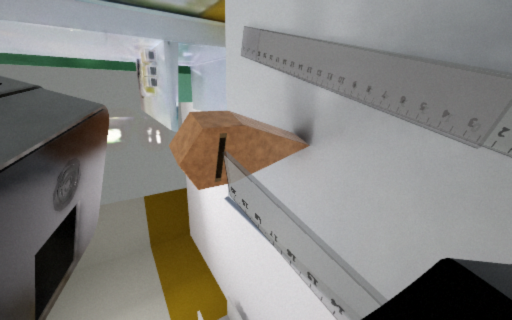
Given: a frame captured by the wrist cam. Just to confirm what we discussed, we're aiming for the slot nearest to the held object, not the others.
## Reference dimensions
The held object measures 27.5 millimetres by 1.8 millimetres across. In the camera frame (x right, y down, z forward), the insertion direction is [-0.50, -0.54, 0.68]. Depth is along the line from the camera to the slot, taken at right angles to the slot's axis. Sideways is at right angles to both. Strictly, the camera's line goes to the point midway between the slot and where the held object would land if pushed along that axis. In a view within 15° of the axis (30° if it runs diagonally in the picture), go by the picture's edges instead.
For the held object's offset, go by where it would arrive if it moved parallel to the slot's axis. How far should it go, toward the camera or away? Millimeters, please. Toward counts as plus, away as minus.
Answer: -15.6 mm
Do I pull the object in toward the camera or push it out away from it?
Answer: Push it out away from the camera, 15.6 mm.
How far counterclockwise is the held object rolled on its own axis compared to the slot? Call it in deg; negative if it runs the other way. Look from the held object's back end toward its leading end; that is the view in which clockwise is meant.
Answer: 14
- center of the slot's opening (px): (220, 159)
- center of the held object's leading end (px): (228, 174)
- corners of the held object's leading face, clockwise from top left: (222, 151), (225, 150), (232, 194), (229, 195)
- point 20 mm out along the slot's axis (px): (234, 178)
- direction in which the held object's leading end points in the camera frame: [-0.58, -0.48, 0.66]
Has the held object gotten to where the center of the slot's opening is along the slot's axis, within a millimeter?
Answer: no
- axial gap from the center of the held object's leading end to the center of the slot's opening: 30.0 mm
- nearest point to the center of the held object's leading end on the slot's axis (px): (243, 189)
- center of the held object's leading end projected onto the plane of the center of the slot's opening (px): (205, 143)
